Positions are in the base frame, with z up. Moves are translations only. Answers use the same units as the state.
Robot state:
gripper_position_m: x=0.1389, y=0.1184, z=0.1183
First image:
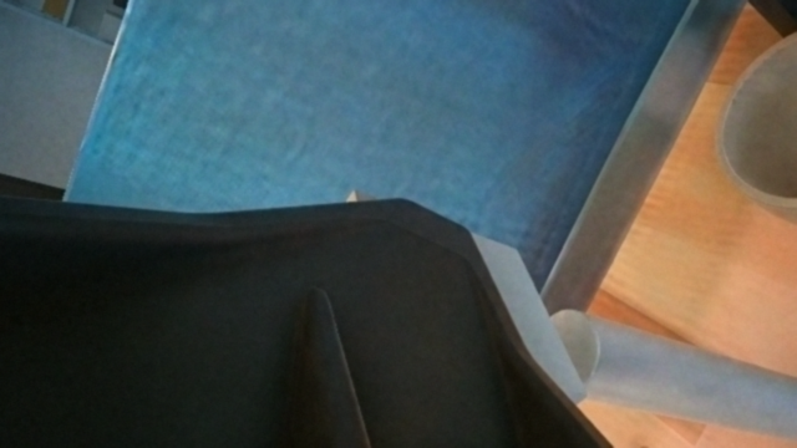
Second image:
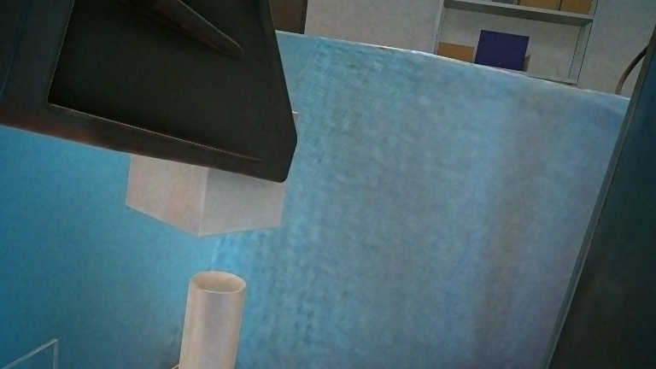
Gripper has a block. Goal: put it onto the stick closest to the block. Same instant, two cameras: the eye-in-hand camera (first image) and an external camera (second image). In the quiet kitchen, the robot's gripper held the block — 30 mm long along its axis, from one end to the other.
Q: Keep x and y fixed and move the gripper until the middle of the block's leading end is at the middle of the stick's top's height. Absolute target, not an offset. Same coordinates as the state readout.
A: x=0.1389, y=0.1184, z=0.1002
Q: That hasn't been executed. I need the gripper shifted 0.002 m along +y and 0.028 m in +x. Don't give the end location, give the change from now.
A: x=0.0280, y=0.0020, z=0.0000
